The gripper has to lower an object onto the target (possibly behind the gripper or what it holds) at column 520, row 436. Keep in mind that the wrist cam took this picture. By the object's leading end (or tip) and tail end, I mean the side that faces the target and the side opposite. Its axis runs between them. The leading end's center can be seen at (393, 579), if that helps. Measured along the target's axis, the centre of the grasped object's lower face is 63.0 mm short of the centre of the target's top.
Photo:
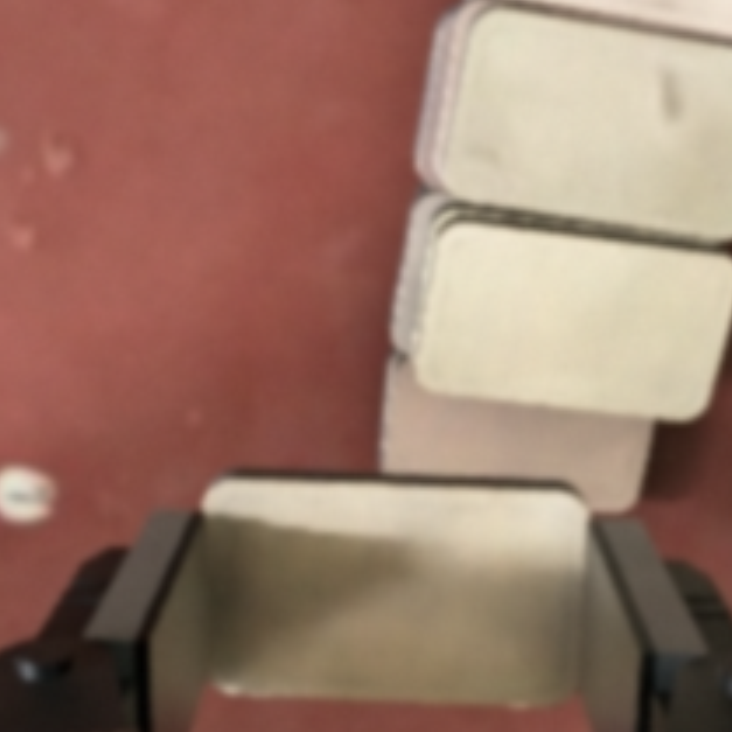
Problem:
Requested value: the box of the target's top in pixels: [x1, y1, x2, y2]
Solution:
[378, 352, 666, 516]
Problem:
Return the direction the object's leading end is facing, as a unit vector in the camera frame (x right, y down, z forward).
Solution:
[0.03, -0.19, 0.98]
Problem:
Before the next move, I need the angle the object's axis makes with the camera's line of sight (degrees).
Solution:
24°
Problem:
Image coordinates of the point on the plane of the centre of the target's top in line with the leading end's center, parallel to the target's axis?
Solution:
(372, 370)
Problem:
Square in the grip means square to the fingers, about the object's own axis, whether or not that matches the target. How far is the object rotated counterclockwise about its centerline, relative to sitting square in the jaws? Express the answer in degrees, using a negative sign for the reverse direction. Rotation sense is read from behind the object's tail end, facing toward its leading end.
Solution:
-1
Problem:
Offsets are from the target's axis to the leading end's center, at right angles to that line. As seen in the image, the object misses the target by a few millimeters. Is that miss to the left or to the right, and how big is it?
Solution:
To the left, 23.0 mm
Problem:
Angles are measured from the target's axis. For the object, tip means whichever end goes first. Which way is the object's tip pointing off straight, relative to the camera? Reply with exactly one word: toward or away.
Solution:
away
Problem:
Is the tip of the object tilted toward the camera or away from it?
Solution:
away
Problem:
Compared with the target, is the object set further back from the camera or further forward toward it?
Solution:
Further forward
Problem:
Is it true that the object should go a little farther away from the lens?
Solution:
Yes
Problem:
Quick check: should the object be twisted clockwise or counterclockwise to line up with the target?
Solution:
clockwise
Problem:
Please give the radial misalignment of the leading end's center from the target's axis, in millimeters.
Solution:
30.0 mm
